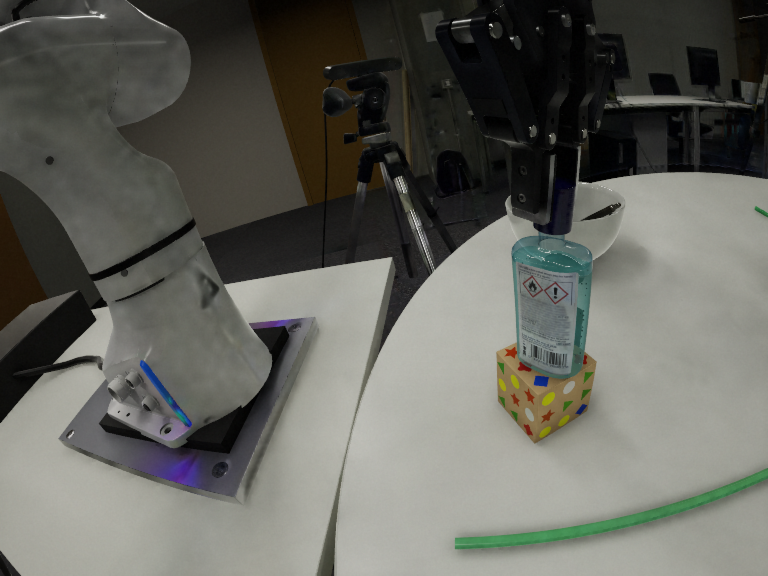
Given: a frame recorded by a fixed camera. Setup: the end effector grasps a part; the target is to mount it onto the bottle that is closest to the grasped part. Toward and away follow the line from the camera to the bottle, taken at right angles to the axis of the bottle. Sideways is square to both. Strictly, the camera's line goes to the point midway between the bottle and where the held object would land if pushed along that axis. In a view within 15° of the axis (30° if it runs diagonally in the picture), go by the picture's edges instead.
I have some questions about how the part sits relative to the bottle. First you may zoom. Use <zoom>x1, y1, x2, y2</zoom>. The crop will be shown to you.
<zoom>500, 160, 620, 280</zoom>
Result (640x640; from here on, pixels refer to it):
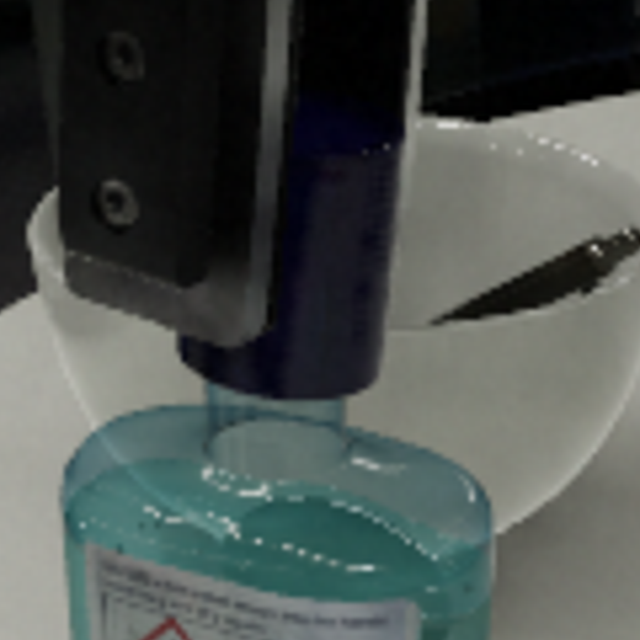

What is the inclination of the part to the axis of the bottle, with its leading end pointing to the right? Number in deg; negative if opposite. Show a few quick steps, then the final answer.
Leading end at x=280, y=357
20 mm back along its center line: x=292, y=176
If it were straight, that would be at x=270, y=175
The difference has a component of 22.3 px to the right
At about 9.64 px/mm, that's 22.3 / 9.64 = 2.3 mm
Its tail end leans asin(2.3 / 20) = 7° that way, so its leading end points to the left
Answer: -7

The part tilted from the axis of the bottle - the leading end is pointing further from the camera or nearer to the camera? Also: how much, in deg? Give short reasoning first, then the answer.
If it were straight, the part would be seen about 67° from end-on
It's seen about 66° from end-on
Its tail end leans 67 - 66 = 1° nearer to the camera, so its leading end points further from the camera
Answer: further, 1°

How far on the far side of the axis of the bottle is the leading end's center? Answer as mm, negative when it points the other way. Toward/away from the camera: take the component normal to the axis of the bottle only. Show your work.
Leading end at x=280, y=357, bottle at x=278, y=446
Gap along the axis ≈ 9.4 mm
Pushed straight on, it lands at x=283, y=438
Its miss has a component of 8.0 px further from the camera
Scale that way ≈ 4.04 px/mm
Offset = 8.0 / 4.04 = 2.0 mm
Answer: 2.0

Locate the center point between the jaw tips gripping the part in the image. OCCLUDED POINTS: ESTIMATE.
x=244, y=279

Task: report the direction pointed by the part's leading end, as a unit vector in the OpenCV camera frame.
[0.13, 0.83, 0.54]

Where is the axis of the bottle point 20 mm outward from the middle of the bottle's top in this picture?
x=271, y=269
